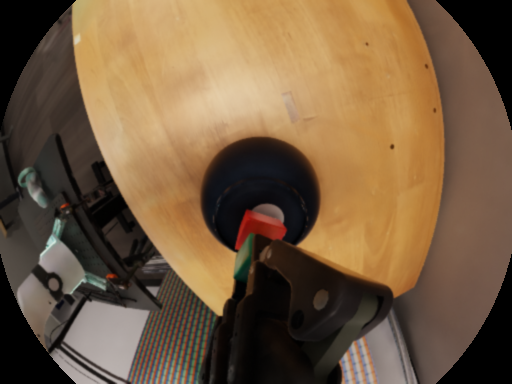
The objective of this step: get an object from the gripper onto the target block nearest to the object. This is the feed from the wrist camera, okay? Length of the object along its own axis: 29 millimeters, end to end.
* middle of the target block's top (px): (260, 240)
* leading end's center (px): (256, 249)
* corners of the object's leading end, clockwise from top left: (250, 231), (278, 244), (262, 265), (235, 255)
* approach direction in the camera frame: [0.02, -0.41, 0.91]
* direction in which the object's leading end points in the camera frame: [-0.02, -0.34, 0.94]
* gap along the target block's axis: 15.7 mm
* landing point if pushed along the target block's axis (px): (256, 238)
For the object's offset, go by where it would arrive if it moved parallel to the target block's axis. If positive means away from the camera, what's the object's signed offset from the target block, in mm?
-2.4 mm
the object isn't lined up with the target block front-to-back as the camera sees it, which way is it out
forward, toward the camera
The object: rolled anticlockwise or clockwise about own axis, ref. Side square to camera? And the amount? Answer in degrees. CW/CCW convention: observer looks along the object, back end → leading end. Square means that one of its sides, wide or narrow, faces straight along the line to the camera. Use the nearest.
31° clockwise
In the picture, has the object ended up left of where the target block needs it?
Yes
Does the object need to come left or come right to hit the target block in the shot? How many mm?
Right, 2.9 mm
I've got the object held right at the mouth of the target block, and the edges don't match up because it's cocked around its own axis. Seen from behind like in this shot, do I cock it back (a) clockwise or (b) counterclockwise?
b
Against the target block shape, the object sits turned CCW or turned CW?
CW
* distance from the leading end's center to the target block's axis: 3.8 mm
